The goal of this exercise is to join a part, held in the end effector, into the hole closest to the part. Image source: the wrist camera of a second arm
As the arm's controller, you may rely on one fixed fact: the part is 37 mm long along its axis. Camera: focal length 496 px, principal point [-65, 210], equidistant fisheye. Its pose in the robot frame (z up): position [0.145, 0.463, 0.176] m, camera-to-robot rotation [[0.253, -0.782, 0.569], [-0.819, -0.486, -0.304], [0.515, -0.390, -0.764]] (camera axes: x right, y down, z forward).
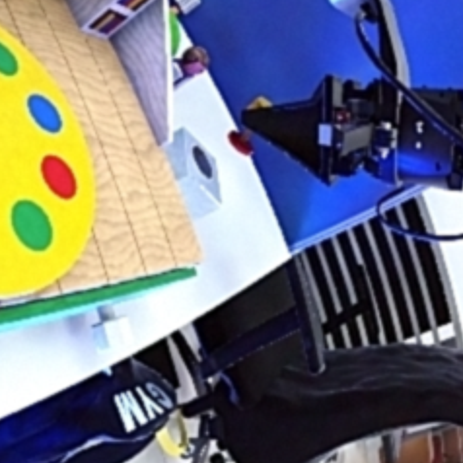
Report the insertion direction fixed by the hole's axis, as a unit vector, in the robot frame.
[0.00, 0.00, -1.00]
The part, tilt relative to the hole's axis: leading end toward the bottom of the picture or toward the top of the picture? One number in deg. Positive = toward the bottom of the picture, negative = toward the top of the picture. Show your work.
Leading end at [239, 144]
10 mm back along its center line: [247, 134]
If it were straight, that would be at [250, 138]
The difference has a component of 4.8 px toward the top of the picture
At about 1.44 px/mm, that's 4.8 / 1.44 = 3.3 mm
Its rear end leans asin(3.3 / 10) = 19° that way, so its leading end points toward the bottom of the picture
Answer: 19
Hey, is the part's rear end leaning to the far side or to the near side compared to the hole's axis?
Near side
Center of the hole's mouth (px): [202, 162]
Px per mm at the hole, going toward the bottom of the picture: 1.4
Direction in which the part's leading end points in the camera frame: [-0.25, 0.63, 0.74]
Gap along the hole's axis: 33.3 mm
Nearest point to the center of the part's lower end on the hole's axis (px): [238, 141]
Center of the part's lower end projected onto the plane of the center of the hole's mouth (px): [202, 165]
